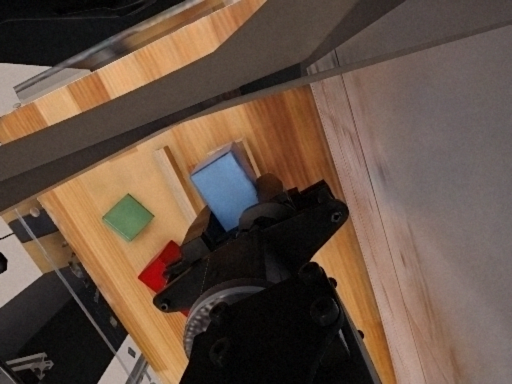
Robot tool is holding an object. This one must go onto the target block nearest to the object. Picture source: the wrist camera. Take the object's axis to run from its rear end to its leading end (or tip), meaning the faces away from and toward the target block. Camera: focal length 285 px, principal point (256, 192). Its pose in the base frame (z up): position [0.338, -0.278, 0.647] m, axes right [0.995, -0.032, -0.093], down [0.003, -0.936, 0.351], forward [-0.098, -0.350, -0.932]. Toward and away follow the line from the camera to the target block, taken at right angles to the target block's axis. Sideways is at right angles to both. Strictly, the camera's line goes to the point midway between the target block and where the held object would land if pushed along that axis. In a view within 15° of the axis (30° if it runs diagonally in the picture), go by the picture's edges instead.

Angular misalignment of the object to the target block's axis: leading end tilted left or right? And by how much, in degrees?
left, 3°
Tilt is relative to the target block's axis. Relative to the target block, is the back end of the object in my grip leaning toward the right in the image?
Yes
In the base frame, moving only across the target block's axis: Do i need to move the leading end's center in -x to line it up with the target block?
yes
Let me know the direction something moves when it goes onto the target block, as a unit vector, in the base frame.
[0.00, 0.00, -1.00]
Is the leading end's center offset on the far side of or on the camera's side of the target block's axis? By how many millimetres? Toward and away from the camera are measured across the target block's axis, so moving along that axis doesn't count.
camera's side, 3.3 mm
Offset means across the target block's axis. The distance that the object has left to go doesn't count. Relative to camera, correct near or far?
Far
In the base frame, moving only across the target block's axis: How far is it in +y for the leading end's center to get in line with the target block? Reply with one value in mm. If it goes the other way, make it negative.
-2.5
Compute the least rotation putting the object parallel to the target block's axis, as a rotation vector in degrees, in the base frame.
[3, -5, 0]
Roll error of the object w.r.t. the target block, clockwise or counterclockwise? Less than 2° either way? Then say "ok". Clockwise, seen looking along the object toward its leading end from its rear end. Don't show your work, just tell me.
counterclockwise
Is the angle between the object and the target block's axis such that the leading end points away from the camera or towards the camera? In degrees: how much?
away, 5°
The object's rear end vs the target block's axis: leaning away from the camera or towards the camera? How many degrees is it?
towards, 5°
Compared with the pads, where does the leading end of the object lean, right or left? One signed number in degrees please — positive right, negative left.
0
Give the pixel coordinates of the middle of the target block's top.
(240, 184)
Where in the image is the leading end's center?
(239, 189)
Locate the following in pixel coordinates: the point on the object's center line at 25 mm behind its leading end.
(236, 201)
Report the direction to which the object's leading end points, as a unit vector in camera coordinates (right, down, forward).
[0.01, -0.30, 0.95]
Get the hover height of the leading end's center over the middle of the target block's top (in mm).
18.6 mm
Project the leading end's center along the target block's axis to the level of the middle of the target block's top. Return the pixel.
(243, 180)
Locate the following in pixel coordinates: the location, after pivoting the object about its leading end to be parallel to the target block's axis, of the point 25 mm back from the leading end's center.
(233, 203)
